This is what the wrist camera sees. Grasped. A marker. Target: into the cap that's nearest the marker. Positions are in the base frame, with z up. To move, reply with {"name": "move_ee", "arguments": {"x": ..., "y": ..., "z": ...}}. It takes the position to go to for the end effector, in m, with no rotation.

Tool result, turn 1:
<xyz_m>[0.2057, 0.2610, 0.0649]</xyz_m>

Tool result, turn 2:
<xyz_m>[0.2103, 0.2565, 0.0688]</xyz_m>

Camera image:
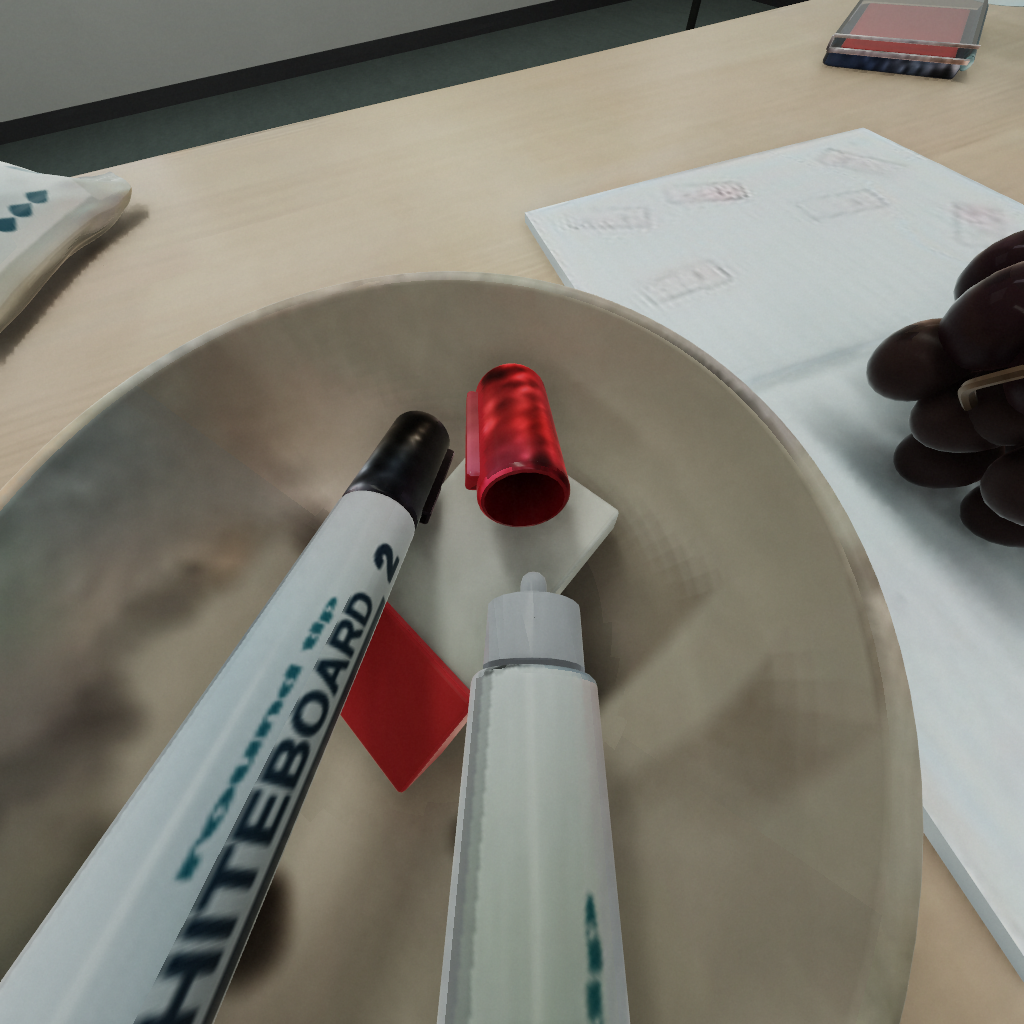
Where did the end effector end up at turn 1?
[0.2057, 0.2610, 0.0649]
